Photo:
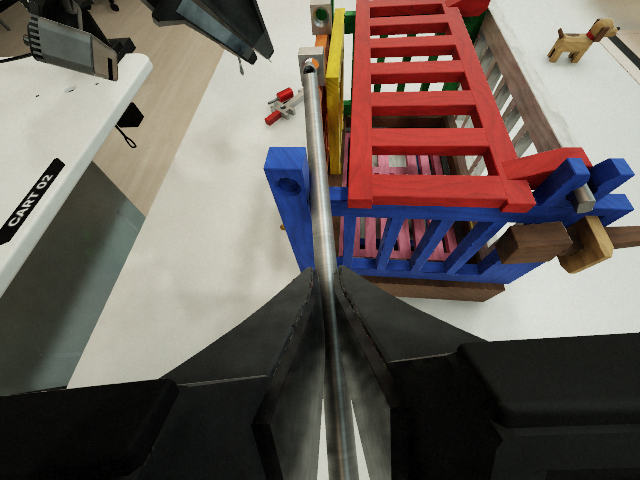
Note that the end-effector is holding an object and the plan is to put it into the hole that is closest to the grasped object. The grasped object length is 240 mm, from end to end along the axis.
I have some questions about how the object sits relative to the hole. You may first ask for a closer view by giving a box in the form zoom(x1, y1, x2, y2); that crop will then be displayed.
zoom(270, 20, 370, 120)
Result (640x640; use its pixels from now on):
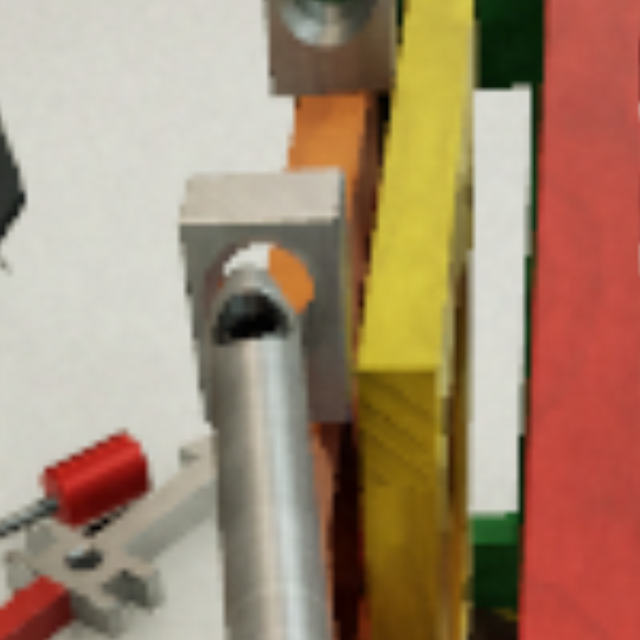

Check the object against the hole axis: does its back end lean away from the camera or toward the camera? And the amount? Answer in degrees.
away, 2°

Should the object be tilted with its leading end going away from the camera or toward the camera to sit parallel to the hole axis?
away

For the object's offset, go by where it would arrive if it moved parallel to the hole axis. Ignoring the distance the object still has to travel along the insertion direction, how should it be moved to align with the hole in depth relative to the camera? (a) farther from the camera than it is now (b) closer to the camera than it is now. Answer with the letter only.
a

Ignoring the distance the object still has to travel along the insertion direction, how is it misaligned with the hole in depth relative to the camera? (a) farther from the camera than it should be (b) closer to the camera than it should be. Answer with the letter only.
b

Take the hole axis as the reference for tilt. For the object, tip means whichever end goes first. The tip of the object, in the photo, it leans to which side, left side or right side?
left

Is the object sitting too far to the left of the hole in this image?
Yes

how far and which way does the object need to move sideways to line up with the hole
1.7 mm right

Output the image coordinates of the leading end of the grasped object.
(249, 289)

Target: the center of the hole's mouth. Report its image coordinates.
(265, 306)

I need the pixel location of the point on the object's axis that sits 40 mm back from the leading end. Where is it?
(276, 612)

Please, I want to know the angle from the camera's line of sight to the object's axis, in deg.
31°

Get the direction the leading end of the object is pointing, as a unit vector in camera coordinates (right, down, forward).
[-0.07, -0.91, 0.42]

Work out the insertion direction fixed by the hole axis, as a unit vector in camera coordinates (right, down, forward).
[0.09, -0.87, 0.48]

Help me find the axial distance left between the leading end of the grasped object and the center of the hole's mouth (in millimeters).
4.0 mm

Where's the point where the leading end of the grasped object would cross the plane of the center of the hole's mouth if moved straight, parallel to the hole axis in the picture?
(254, 265)

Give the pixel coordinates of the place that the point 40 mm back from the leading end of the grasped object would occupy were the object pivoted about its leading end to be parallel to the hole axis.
(190, 577)

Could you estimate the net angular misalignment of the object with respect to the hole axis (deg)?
10°
